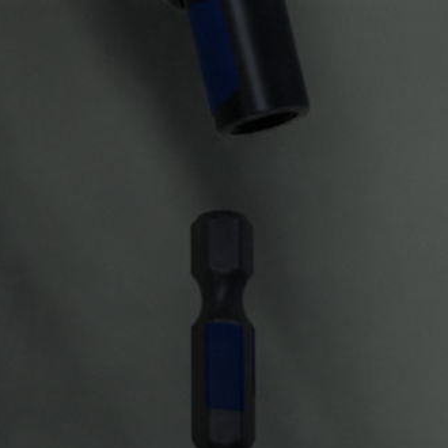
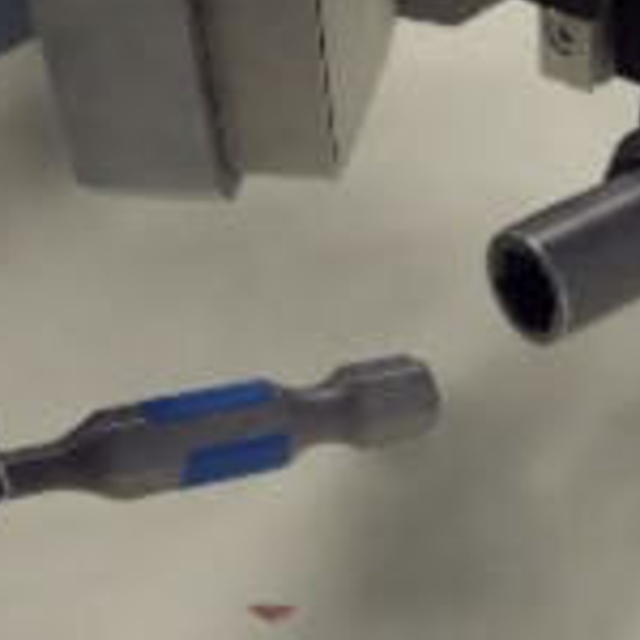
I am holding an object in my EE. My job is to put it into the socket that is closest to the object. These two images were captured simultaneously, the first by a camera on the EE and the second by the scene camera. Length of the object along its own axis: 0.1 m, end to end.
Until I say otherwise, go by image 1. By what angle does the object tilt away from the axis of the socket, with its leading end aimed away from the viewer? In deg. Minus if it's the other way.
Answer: 12
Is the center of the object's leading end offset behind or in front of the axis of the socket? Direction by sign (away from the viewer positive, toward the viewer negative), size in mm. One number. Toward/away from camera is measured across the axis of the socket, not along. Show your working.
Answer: Image 1: leading end at (221, 216), socket at (263, 123)
Image 2: leading end at (428, 393), socket at (524, 290)
Let g be the gap along the axis, d the offset away from image 1's camera, and s the offset to the right in image 1
s ≈ -6.8 mm
In image 1 it looks 8.6 mm out along the axis: 0.98 g + 0.17 d + 0.01 s = 8.6
In image 2 it looks 4.1 mm across the axis (down is positive): 0.95 d + 0.32 s = 4.1
Solving: g = 7.7 mm, d = 6.6 mm
=> 6.6
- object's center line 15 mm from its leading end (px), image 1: (222, 346)
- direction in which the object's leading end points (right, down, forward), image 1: [0.00, -0.99, 0.11]
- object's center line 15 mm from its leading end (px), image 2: (247, 429)
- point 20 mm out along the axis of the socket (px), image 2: (318, 390)
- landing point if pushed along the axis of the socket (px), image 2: (499, 357)
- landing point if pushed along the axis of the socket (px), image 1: (205, 150)
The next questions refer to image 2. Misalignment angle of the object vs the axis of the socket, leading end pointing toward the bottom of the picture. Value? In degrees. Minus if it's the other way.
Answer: 15
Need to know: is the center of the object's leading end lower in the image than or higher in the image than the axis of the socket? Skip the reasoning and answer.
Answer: lower
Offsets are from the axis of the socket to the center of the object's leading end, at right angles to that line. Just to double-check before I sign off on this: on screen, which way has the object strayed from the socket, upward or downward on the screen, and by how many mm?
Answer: Downward, 3.9 mm
